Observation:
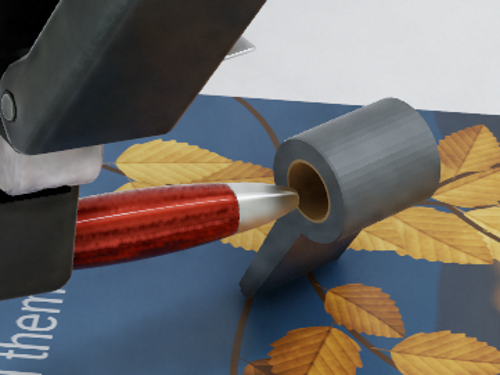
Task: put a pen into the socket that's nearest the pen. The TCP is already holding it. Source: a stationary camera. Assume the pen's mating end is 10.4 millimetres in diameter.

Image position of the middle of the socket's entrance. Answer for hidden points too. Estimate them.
(308, 191)

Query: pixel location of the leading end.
(294, 198)

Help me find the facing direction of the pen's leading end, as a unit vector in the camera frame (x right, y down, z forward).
[0.87, -0.16, 0.47]

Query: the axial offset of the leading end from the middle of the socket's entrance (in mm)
2 mm

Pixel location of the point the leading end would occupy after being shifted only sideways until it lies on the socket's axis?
(299, 195)

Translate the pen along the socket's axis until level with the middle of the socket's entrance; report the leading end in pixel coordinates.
(303, 194)

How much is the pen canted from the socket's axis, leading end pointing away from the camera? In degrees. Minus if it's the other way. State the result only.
-1

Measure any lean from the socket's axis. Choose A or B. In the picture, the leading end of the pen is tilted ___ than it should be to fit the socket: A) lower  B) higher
A

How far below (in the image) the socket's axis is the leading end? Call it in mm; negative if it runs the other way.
0

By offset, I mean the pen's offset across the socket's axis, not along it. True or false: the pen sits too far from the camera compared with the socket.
True

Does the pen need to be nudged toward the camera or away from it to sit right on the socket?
Toward it

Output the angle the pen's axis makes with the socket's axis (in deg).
12 deg
